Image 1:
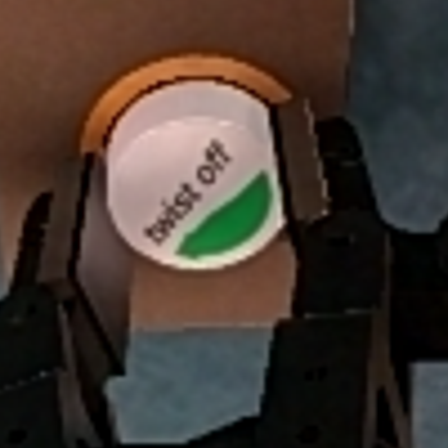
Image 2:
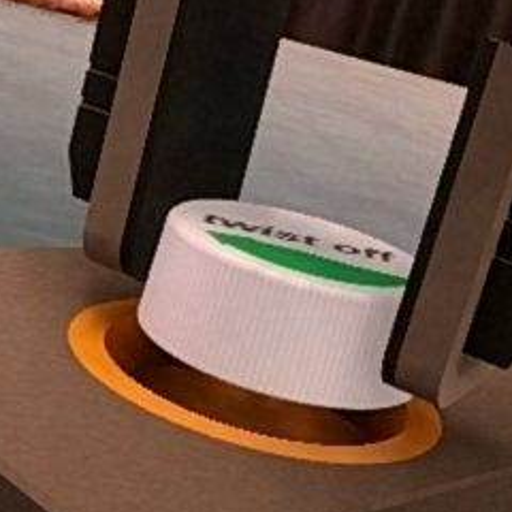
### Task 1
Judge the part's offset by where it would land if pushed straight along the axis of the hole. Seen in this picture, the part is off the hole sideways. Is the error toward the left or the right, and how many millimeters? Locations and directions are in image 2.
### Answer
Toward the right, 1 mm
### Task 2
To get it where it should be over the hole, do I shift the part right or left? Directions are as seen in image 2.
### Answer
left
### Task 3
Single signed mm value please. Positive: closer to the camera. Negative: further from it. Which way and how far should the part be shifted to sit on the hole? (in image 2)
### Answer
2
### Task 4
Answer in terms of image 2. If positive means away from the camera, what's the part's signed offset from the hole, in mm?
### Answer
+2 mm
